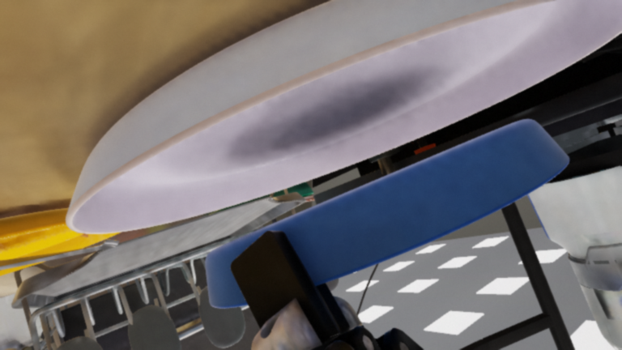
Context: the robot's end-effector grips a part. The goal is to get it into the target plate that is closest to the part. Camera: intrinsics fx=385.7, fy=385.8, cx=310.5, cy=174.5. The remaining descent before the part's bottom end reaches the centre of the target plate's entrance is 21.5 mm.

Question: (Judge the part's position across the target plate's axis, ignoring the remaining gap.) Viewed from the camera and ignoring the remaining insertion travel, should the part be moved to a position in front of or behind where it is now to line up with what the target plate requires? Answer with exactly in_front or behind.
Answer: in_front

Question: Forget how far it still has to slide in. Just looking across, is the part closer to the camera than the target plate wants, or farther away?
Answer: farther away
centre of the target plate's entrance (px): (344, 146)
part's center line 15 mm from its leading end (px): (370, 212)
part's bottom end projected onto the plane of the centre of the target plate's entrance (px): (345, 149)
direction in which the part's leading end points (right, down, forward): [-0.39, -0.92, 0.07]
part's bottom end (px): (359, 186)

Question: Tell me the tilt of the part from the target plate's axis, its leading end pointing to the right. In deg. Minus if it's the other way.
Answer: -2.8

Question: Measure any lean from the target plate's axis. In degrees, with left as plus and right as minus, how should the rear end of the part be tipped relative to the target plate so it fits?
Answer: +2.8°
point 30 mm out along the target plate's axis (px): (365, 202)
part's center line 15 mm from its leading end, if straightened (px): (369, 213)

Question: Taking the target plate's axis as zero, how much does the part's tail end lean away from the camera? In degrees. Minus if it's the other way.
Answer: 0.7

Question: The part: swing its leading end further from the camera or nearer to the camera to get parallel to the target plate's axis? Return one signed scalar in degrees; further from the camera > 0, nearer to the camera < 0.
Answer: 0.7
